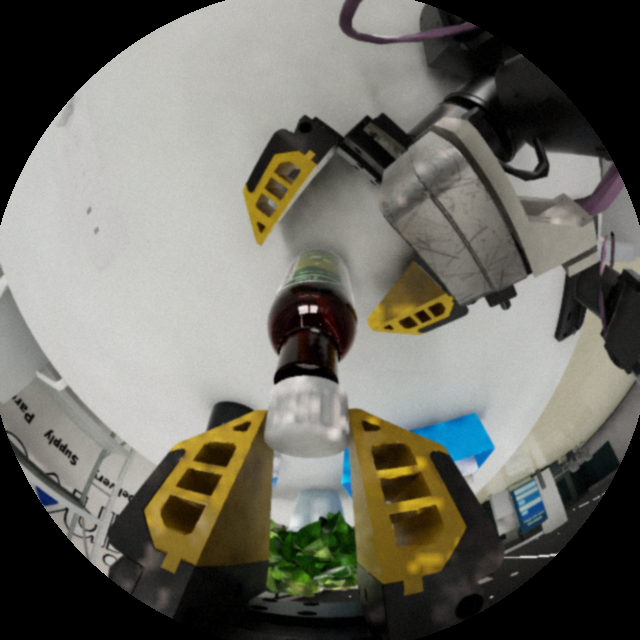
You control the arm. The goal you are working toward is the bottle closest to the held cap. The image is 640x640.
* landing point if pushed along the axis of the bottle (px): [309, 389]

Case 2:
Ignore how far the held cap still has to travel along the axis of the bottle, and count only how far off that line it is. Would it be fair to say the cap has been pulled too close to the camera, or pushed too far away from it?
pushed

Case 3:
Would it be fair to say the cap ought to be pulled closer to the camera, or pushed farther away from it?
pulled

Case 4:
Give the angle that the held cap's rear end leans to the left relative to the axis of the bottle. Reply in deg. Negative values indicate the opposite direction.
-1.1

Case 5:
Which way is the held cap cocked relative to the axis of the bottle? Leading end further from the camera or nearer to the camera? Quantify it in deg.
5.3° nearer

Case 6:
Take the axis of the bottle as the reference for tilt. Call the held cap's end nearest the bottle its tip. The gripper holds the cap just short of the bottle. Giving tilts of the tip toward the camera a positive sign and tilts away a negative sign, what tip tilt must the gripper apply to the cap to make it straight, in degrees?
-5.3°
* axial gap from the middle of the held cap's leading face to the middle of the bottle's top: 4.8 mm
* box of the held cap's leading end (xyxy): [270, 375, 347, 416]
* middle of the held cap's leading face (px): [309, 399]

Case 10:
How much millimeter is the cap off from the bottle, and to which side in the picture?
1.8 mm to the right
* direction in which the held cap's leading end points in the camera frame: [0.02, -0.61, 0.79]
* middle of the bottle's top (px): [305, 384]
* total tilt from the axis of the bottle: 5.4°
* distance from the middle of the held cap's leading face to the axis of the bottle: 3.4 mm
